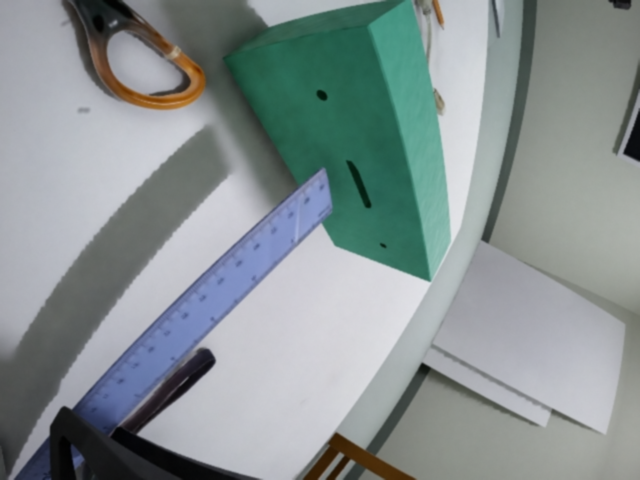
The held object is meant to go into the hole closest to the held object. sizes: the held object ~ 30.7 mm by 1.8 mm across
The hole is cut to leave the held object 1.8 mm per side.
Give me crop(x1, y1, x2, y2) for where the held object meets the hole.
crop(90, 80, 470, 460)
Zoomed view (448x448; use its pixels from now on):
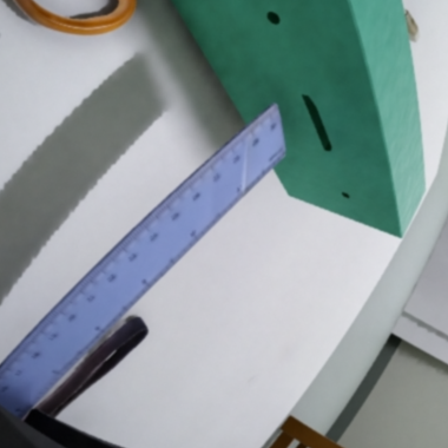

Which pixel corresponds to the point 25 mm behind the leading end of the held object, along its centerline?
(239, 168)

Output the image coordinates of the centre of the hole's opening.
(318, 125)

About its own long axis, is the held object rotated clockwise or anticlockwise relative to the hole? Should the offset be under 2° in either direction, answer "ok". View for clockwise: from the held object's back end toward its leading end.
clockwise

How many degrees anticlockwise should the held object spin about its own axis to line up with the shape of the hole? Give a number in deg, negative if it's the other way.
11

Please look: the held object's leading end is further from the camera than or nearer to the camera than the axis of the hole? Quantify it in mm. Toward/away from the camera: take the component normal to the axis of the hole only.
nearer, 0.9 mm

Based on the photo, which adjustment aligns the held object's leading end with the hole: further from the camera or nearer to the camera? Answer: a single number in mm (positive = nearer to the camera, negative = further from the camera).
-0.9

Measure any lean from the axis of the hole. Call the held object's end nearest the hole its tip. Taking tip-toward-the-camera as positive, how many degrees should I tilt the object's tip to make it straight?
2 degrees

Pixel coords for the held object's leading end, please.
(282, 128)

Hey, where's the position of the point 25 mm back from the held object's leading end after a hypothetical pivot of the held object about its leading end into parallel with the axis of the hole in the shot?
(247, 175)

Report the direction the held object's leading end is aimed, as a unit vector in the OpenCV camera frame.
[0.66, -0.66, 0.36]

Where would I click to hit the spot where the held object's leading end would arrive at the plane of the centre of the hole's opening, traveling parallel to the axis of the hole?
(298, 108)
